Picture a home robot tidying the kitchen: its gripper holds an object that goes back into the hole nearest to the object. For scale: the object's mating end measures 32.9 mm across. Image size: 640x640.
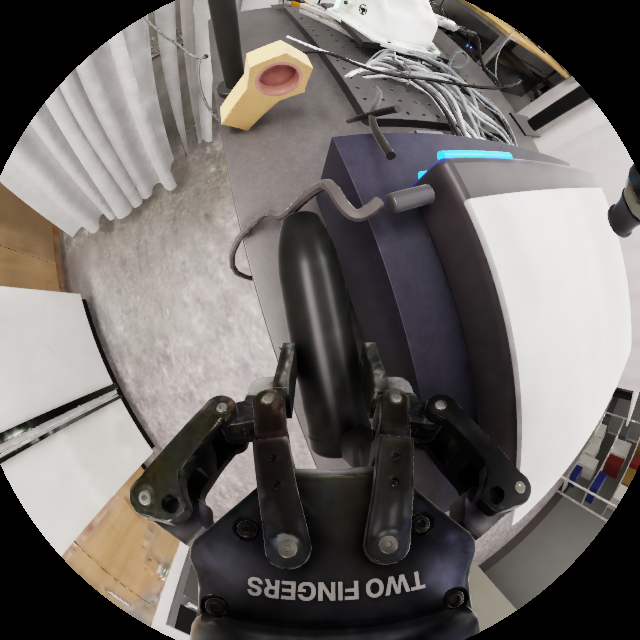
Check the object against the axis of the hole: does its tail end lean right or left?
left

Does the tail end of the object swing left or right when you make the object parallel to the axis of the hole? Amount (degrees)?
right, 3 deg
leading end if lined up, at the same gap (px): (319,214)
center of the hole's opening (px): (278,79)
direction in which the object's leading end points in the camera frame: [-0.18, -0.98, 0.05]
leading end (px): (300,219)
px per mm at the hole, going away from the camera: 0.7
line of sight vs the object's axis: 63 deg
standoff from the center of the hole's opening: 152.4 mm
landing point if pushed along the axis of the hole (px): (264,83)

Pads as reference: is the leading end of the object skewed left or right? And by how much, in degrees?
left, 10 deg
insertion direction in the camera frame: [-0.24, -0.97, -0.07]
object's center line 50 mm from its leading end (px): (313,291)
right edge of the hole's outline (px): (299,75)

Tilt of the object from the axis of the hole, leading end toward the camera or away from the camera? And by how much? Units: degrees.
away, 7 deg

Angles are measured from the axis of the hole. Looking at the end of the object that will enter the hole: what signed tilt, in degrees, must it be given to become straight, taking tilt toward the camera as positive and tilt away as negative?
7°
